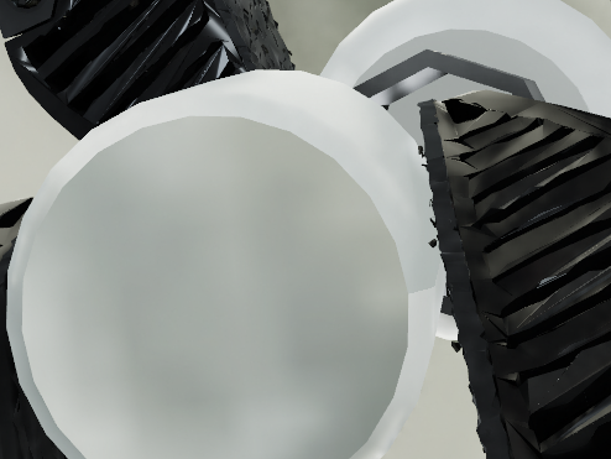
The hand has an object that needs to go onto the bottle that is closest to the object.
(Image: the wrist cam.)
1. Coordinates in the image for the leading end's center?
[275, 242]
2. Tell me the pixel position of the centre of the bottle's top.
[437, 180]
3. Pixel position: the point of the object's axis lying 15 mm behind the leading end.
[243, 278]
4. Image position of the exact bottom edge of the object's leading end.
[277, 417]
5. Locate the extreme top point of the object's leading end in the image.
[274, 68]
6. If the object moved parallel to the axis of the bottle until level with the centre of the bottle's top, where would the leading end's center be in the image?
[297, 232]
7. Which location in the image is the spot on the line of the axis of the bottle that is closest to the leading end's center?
[426, 187]
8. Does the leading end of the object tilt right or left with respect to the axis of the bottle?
Left
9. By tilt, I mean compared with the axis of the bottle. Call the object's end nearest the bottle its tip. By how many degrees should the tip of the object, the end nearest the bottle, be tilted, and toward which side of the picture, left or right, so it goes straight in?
3.4° to the right
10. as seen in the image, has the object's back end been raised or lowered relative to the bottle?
it's been lowered.
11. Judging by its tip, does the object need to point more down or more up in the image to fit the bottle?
down
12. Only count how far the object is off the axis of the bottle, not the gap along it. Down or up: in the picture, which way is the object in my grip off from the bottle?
down
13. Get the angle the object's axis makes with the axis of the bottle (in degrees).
5.0
